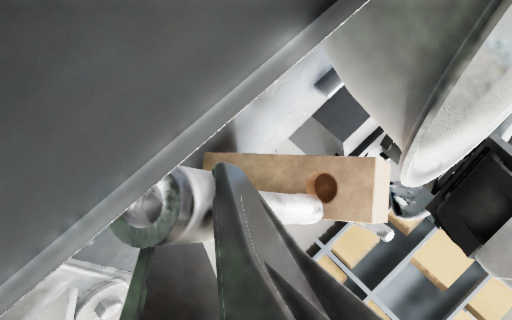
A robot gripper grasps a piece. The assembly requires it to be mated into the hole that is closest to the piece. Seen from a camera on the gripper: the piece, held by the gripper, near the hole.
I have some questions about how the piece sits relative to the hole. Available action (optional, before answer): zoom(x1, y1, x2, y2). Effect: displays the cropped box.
zoom(260, 160, 390, 290)
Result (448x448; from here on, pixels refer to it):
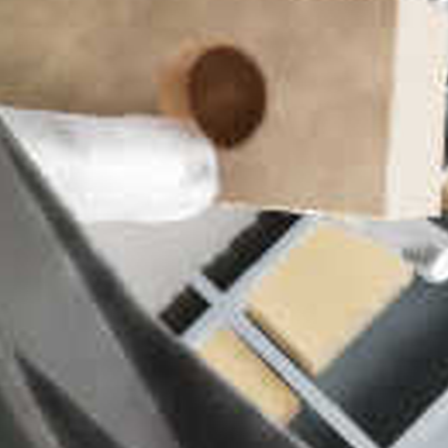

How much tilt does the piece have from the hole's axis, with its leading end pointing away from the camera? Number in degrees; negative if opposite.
5

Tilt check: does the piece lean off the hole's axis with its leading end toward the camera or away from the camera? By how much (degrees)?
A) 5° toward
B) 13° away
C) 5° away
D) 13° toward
C

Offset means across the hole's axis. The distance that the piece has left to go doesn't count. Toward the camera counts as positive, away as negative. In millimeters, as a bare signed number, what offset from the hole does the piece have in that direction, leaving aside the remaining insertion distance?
-3.6

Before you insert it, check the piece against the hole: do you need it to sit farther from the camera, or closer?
Closer

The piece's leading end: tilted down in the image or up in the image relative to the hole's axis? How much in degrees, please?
Down, 1°

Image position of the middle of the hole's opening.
(209, 92)

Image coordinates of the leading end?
(170, 167)

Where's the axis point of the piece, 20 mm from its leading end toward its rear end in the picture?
(127, 165)

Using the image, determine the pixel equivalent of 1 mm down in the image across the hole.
7.5

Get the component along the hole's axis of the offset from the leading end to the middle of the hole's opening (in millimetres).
2.9 mm

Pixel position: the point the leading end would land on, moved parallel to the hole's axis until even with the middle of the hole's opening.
(177, 167)

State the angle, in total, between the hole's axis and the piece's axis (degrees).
5°
